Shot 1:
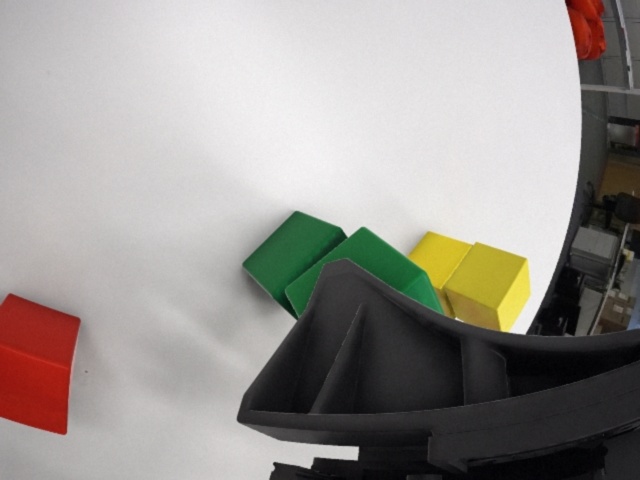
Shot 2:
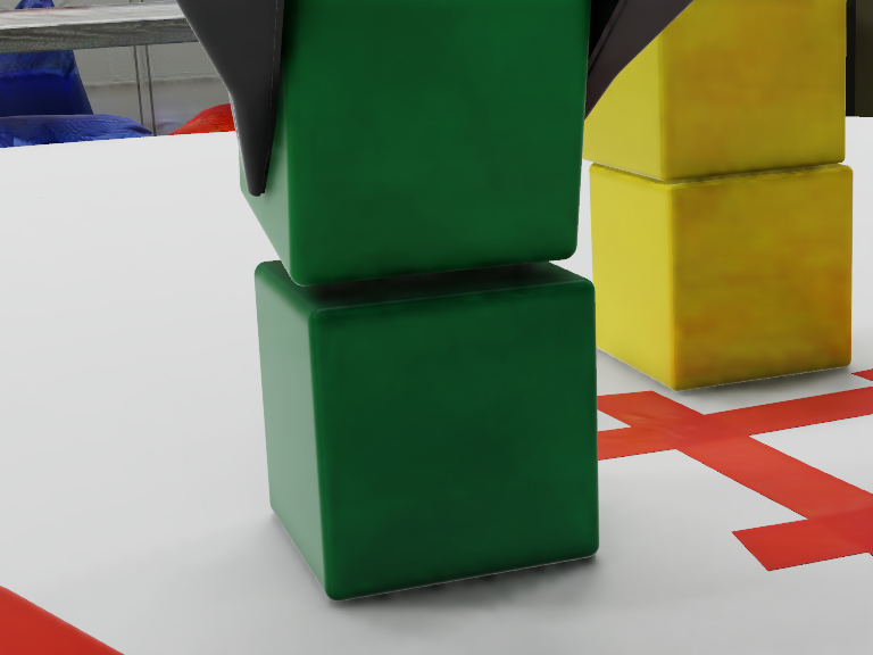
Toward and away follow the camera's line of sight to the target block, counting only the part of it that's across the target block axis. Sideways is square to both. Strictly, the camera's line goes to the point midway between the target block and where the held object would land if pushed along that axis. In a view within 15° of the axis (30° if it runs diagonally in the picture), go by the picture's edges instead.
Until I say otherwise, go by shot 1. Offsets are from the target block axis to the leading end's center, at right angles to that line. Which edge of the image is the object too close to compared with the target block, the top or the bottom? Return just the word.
top
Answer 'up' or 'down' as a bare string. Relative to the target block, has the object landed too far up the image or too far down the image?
up
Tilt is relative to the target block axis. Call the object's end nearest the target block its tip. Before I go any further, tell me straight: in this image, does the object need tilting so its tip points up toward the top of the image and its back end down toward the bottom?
No
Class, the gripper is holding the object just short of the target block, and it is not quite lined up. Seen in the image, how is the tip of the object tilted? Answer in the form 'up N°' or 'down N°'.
up 11°
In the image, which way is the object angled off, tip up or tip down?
Tip up
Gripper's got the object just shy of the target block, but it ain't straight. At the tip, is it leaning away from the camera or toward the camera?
Away
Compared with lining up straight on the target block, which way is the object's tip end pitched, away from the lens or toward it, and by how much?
Away from the lens, 2°
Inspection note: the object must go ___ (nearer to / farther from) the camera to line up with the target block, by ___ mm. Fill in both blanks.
Nearer to, 0.6 mm
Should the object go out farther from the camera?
No
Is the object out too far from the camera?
Yes
